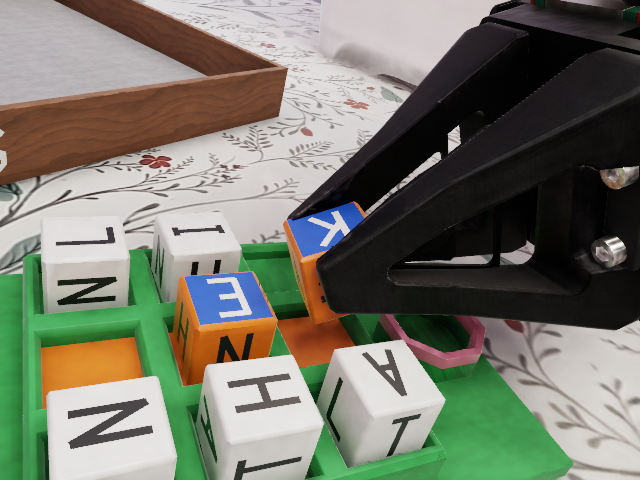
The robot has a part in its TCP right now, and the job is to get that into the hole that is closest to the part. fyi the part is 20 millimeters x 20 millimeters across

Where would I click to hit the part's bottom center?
(341, 292)
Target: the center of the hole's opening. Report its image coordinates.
(321, 329)
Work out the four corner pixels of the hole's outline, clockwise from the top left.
(268, 306), (340, 298), (376, 354), (298, 366)
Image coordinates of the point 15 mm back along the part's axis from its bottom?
(332, 245)
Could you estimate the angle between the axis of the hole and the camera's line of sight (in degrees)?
50
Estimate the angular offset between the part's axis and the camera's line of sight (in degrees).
51
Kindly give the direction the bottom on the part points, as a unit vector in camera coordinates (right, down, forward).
[0.16, 0.82, 0.54]
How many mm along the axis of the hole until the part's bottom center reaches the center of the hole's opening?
17 mm
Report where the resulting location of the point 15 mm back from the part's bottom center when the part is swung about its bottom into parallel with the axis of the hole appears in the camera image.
(356, 245)
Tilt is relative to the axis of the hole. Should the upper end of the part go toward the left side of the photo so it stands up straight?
No
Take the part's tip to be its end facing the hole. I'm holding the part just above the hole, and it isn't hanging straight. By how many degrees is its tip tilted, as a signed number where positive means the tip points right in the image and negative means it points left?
22°
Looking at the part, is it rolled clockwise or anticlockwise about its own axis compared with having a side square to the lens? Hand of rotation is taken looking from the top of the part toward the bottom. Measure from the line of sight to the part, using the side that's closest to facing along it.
anticlockwise
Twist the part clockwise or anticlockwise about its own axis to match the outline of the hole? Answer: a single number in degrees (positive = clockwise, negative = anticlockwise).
-9
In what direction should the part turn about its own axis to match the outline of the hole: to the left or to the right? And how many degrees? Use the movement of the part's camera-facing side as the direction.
9° right
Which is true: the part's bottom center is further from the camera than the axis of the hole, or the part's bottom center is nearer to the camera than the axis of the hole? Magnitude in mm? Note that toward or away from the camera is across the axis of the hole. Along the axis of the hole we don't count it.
3 mm nearer
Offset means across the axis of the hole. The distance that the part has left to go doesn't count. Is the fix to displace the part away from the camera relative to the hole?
Yes
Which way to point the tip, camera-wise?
Toward the camera.
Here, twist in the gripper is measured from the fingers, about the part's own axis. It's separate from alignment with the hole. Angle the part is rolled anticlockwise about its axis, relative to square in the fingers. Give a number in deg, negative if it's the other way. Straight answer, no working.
-6
